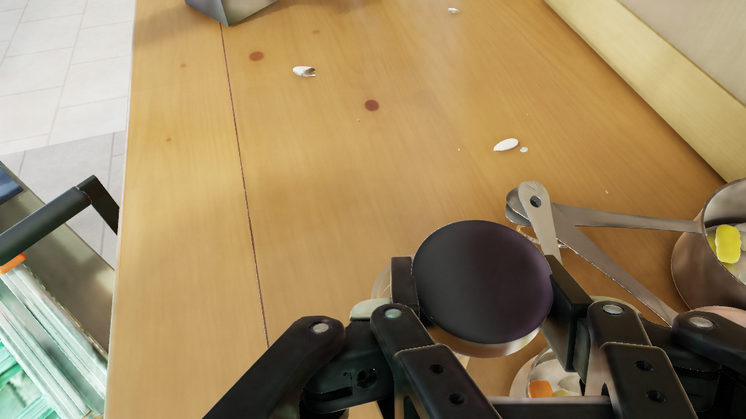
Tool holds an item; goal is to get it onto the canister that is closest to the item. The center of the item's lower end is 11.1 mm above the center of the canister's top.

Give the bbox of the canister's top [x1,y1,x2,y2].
[371, 254, 478, 349]
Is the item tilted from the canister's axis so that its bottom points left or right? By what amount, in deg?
0°
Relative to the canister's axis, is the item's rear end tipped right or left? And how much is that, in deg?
0°
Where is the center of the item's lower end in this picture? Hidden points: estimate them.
[476, 293]
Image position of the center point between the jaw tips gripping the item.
[469, 280]
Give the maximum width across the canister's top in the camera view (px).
109 px
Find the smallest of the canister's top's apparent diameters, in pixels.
95 px
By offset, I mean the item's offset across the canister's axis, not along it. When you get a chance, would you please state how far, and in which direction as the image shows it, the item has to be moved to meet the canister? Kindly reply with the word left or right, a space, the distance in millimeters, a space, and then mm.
left 16.9 mm
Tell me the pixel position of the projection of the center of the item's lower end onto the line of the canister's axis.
[426, 282]
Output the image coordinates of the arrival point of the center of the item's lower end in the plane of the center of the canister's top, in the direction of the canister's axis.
[472, 308]
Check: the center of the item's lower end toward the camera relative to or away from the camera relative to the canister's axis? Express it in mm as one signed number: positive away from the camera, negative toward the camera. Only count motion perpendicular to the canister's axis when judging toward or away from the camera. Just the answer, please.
-0.1
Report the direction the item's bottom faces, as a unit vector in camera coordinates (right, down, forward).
[0.04, 0.61, 0.79]
